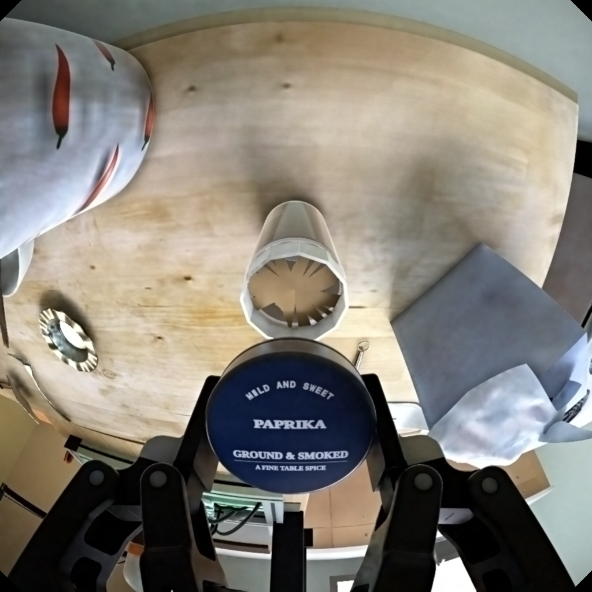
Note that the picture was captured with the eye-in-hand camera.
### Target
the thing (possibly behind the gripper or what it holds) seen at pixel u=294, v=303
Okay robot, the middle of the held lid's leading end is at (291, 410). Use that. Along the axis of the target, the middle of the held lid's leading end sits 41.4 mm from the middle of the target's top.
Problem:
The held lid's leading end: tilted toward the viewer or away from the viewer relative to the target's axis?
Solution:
Away
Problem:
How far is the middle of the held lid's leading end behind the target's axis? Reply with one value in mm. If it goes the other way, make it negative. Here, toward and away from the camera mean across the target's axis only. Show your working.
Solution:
Leading end at (291, 410), target at (294, 303)
Gap along the axis ≈ 41.4 mm
Pushed straight on, it lands at (293, 333)
Its miss has a component of 30.3 px away from the viewer
Scale that way ≈ 1.88 px/mm
Offset = 30.3 / 1.88 = 16.1 mm
Answer: 16.1
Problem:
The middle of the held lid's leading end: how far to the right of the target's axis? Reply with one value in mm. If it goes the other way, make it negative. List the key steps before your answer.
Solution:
Leading end at (291, 410), target at (294, 303)
Gap along the axis ≈ 41.4 mm
Pushed straight on, it lands at (293, 333)
Its miss has a component of 0.4 px to the left
Scale that way ≈ 2.33 px/mm
Offset = 0.4 / 2.33 = 0.2 mm
Answer: -0.2
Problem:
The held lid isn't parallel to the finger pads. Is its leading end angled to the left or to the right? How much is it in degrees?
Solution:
Left, 1°
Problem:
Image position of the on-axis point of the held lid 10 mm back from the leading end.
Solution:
(290, 425)
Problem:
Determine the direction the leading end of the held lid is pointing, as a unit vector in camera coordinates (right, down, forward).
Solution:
[0.01, -0.08, 1.00]
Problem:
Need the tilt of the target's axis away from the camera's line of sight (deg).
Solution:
33°
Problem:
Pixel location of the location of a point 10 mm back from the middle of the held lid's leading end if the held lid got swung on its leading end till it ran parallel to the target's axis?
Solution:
(290, 435)
